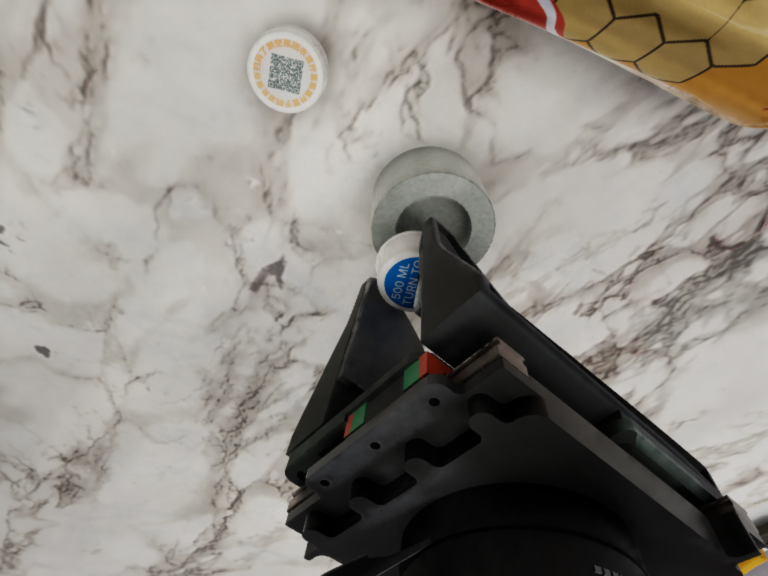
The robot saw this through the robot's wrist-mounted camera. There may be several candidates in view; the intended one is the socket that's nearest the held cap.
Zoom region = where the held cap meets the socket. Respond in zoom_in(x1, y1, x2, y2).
zoom_in(290, 120, 480, 310)
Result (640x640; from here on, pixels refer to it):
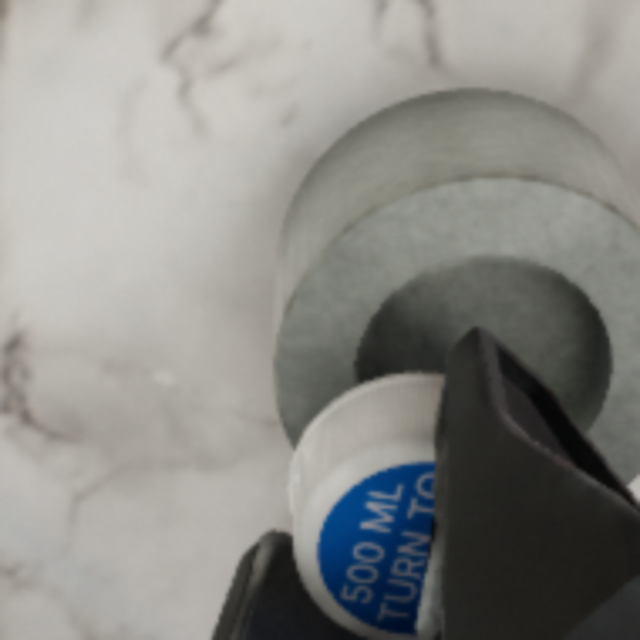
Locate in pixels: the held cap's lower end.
(414, 482)
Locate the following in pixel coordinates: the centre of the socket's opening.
(482, 375)
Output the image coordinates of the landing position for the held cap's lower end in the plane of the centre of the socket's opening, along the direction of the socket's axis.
(410, 444)
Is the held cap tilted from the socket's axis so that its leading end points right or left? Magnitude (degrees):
0°
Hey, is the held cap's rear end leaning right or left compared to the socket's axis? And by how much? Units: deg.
0°
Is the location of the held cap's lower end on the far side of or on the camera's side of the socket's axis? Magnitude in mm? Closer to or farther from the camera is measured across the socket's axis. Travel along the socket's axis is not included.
Far side, 8.1 mm
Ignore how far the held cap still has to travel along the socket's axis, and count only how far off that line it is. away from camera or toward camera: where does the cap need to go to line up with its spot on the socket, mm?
toward camera, 8.1 mm
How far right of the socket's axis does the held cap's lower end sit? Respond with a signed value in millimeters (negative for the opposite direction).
-10.4
